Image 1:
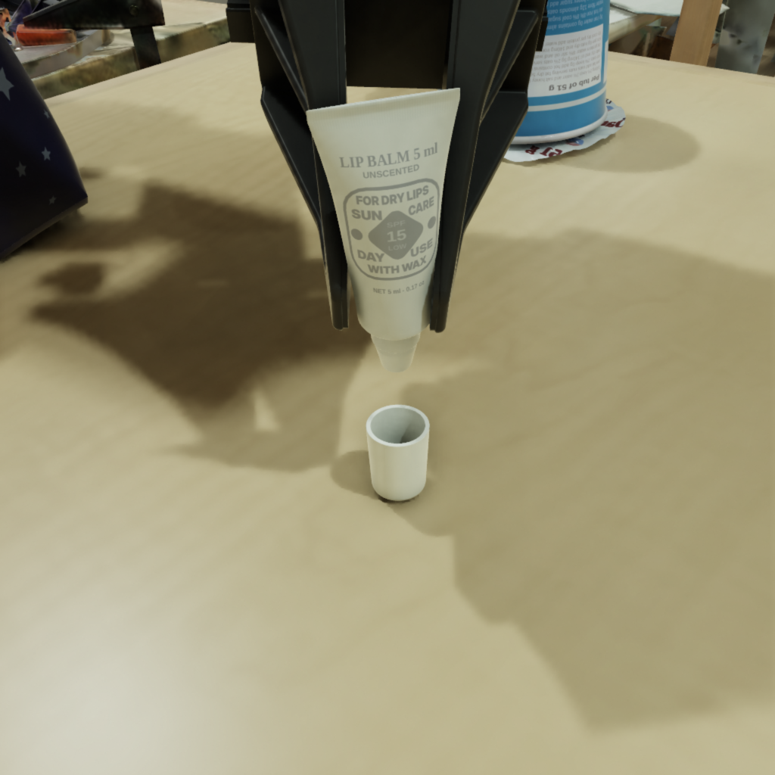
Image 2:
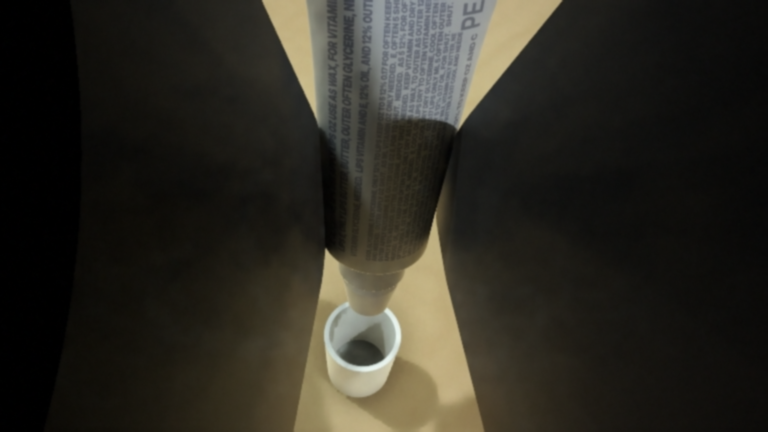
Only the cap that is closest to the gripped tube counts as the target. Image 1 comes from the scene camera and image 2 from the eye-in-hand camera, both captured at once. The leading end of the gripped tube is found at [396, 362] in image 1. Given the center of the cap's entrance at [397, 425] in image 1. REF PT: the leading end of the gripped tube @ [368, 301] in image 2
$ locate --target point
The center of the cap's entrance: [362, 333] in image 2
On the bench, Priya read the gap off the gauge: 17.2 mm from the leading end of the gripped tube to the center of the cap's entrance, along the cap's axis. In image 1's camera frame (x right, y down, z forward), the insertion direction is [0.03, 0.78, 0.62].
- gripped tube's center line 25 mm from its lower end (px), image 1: [392, 279]
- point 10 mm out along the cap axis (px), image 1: [396, 392]
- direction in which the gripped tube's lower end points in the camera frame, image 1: [0.04, 0.63, 0.78]
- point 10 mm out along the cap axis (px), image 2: [366, 311]
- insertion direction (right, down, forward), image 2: [-0.09, 0.57, 0.82]
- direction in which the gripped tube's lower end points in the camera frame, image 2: [-0.09, 0.73, 0.67]
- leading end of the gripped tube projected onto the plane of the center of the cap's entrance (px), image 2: [362, 341]
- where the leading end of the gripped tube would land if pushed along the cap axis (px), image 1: [398, 420]
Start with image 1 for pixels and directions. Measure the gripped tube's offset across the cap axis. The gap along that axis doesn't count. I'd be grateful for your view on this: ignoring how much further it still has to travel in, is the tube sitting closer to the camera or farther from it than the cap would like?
farther
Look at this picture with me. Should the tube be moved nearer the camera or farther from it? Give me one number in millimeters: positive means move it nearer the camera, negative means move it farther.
+1.5 mm
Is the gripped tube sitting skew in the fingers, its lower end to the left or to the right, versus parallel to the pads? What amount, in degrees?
right, 3°
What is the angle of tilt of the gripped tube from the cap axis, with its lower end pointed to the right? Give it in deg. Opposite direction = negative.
1
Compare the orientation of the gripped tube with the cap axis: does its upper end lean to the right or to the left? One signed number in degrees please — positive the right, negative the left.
-1
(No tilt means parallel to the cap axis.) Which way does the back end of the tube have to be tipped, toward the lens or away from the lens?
Away from the lens
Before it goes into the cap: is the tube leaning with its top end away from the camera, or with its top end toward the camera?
toward
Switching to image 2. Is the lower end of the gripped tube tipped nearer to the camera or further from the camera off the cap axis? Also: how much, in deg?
nearer, 12°
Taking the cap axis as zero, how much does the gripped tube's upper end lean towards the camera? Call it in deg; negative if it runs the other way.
-12
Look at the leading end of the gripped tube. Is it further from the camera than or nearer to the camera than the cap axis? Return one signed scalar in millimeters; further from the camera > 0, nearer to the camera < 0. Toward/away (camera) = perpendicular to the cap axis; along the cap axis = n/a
-1.6
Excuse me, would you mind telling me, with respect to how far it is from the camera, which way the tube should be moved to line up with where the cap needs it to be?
Farther from the camera
